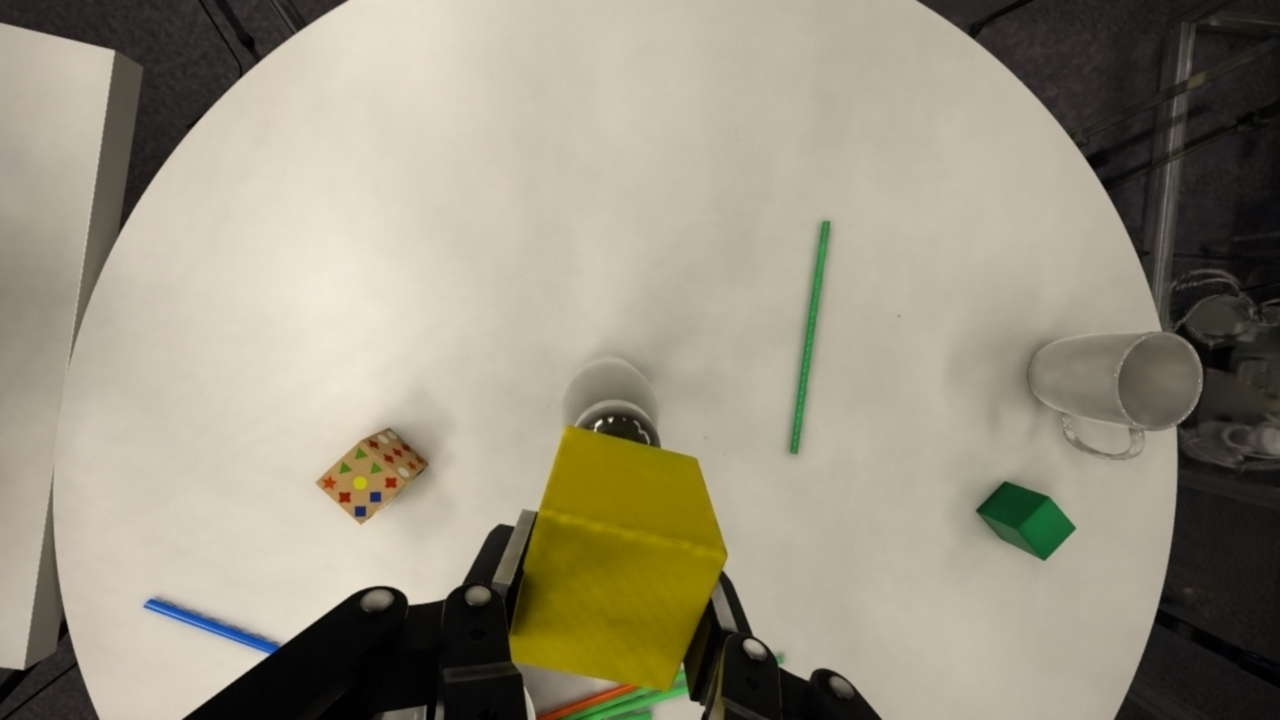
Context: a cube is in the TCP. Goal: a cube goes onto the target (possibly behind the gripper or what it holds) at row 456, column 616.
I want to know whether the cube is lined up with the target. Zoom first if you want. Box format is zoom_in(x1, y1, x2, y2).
zoom_in(490, 370, 780, 660)
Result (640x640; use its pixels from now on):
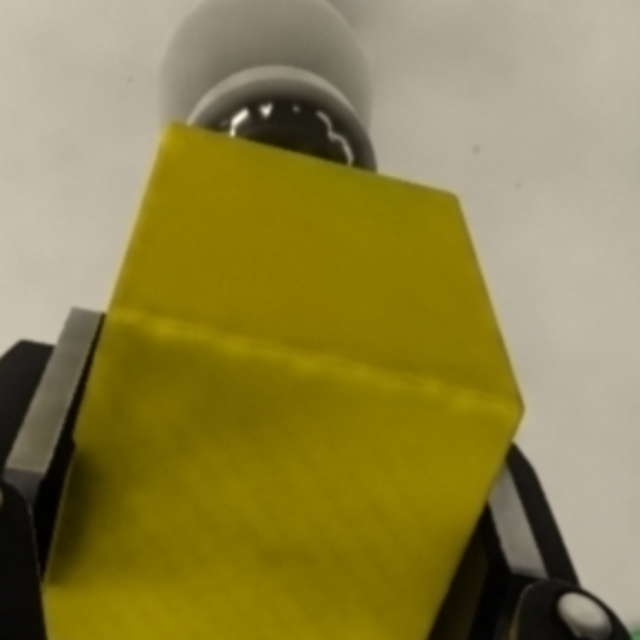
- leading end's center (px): [275, 281]
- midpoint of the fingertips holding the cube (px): [257, 401]
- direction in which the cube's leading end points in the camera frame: [-0.03, -0.28, 0.96]
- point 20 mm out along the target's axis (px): [282, 222]
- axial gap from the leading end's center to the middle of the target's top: 30.1 mm
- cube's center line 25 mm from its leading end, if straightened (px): [281, 345]
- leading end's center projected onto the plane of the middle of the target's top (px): [270, 225]
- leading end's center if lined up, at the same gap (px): [284, 240]

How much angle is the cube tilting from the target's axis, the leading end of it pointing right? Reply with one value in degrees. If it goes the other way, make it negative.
+5

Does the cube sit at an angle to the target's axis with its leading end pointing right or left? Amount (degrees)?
5° right

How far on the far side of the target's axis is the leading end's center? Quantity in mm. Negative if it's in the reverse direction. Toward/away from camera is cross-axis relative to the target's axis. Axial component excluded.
+6.7

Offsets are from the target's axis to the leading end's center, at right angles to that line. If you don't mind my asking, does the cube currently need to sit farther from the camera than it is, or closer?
closer

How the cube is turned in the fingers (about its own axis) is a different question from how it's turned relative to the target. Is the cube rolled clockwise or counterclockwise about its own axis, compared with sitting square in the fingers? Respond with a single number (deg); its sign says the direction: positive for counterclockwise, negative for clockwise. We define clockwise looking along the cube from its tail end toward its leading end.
-2

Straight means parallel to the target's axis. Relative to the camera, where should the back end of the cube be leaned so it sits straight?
Toward the camera

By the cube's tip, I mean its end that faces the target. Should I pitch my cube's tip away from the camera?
Yes.
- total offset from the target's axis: 7.1 mm
